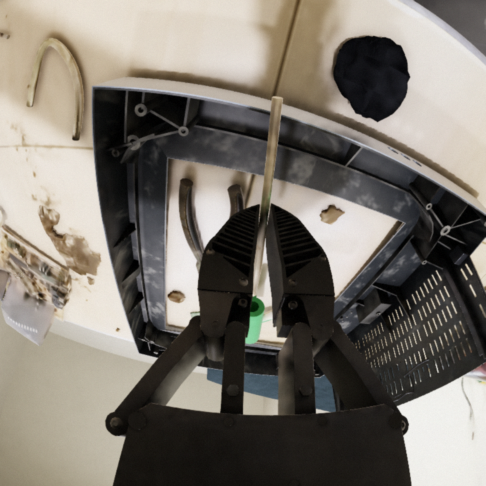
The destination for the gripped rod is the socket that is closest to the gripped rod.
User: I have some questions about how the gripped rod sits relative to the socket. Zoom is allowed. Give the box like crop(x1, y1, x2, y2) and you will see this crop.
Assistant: crop(190, 240, 290, 340)
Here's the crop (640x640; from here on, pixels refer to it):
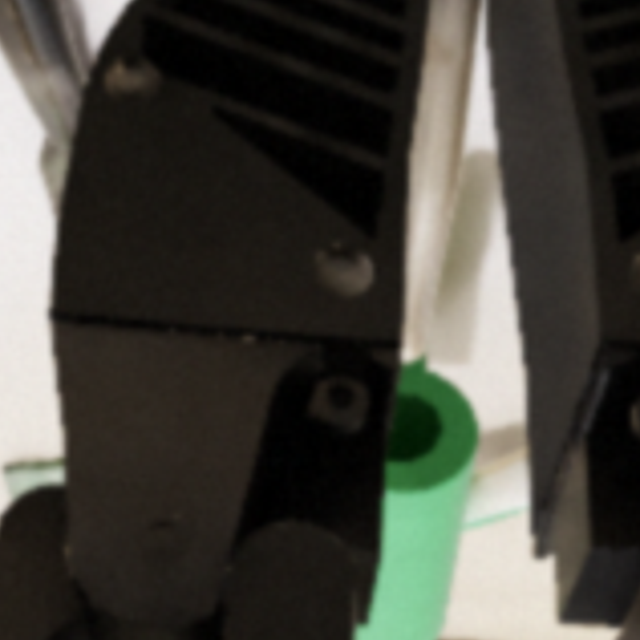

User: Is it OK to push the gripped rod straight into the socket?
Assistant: Not yet. Shift the gripped rod 0.42 cm away from the camera. Then slide it straight in.

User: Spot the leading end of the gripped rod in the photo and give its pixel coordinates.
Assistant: [408, 348]

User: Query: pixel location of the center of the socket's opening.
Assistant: [402, 427]

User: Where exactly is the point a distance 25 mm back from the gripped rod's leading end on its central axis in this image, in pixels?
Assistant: [424, 230]

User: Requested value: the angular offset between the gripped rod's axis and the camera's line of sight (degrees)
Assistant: 34

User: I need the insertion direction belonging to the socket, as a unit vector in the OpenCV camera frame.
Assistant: [-0.02, 0.73, 0.68]

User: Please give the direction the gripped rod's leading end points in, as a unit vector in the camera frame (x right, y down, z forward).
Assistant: [-0.04, 0.71, 0.70]

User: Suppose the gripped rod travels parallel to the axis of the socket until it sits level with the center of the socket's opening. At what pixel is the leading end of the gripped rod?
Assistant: [397, 452]

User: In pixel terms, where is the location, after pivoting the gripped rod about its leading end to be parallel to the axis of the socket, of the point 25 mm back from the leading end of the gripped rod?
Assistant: [419, 225]
